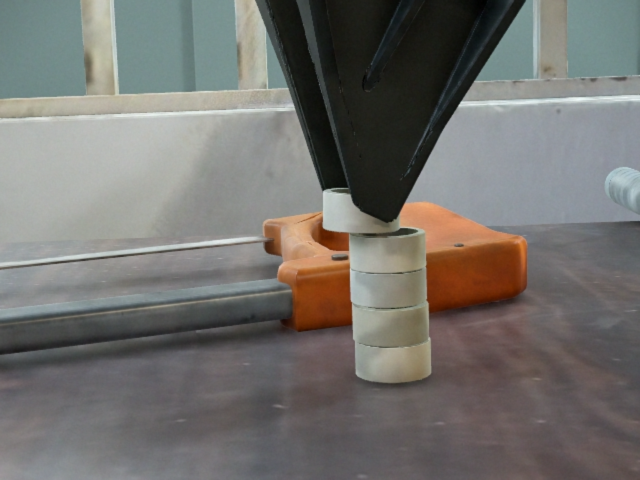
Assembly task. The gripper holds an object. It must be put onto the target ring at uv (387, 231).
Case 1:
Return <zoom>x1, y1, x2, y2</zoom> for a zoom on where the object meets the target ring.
<zoom>240, 110, 480, 350</zoom>
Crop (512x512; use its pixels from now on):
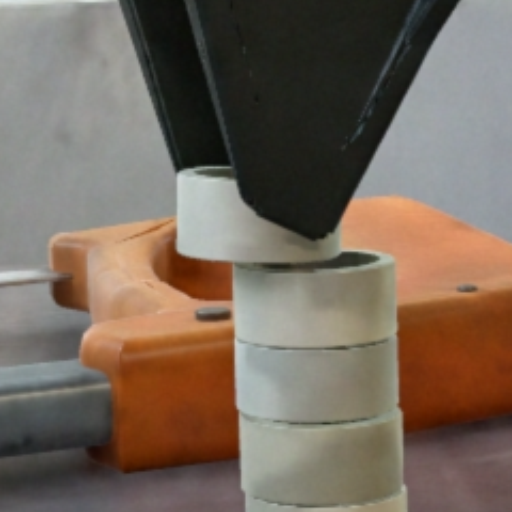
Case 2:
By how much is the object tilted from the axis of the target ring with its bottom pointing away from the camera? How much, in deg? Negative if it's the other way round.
-1
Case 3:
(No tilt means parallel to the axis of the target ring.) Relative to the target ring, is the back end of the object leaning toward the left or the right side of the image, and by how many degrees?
Toward the right side, 3 degrees
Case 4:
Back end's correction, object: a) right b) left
b
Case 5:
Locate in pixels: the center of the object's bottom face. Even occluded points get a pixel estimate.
x=258, y=253
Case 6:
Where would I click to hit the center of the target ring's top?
x=314, y=259
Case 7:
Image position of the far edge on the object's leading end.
x=259, y=243
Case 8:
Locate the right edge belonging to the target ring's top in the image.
x=396, y=257
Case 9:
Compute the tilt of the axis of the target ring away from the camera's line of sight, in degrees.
82°
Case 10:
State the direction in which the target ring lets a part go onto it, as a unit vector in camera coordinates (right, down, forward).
[0.03, 0.99, 0.15]
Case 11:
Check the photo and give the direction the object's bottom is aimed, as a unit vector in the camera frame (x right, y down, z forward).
[-0.02, 0.99, 0.13]
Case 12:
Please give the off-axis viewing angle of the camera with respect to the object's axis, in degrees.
83°
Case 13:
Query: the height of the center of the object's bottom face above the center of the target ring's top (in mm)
1.3 mm
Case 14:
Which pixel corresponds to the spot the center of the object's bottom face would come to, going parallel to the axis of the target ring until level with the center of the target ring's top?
x=258, y=263
